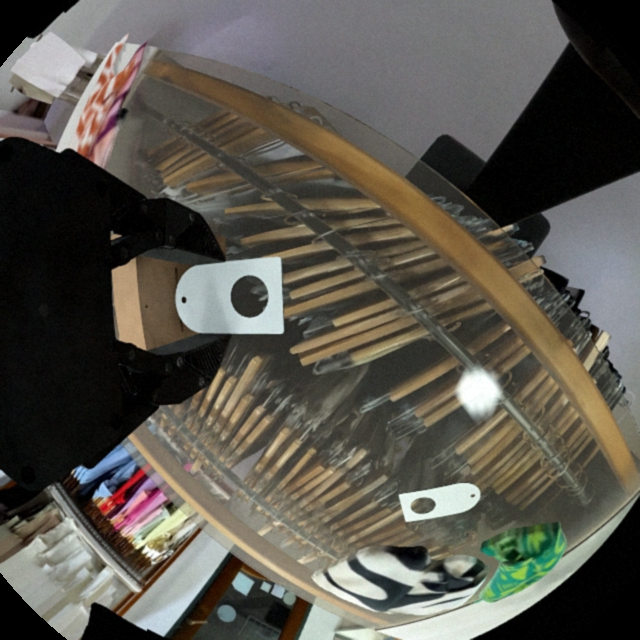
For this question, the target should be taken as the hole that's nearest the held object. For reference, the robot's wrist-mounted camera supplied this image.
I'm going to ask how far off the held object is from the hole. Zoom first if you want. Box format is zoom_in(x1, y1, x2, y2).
zoom_in(130, 200, 310, 380)
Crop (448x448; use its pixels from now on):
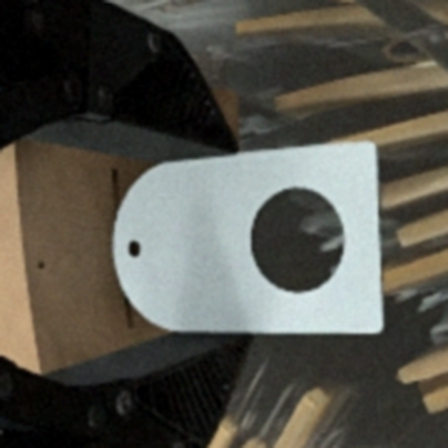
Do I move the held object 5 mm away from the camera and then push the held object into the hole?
No. Swing the held object's back end 5 degrees towards the camera, pivoting on its leading end. Roll it 4 degrees counterclockwise, as seen from its back end. Then make that move, and slide it straight in.
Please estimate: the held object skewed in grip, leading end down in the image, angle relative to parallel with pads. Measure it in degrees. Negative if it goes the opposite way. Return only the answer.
-1
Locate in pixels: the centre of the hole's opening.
(121, 249)
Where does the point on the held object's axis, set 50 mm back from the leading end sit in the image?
(249, 242)
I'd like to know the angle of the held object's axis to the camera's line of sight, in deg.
49 degrees
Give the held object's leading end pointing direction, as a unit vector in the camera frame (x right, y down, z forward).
[-0.98, 0.01, 0.20]
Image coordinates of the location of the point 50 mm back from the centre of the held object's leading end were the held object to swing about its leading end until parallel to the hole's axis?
(241, 240)
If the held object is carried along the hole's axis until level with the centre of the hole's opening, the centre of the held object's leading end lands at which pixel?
(111, 250)
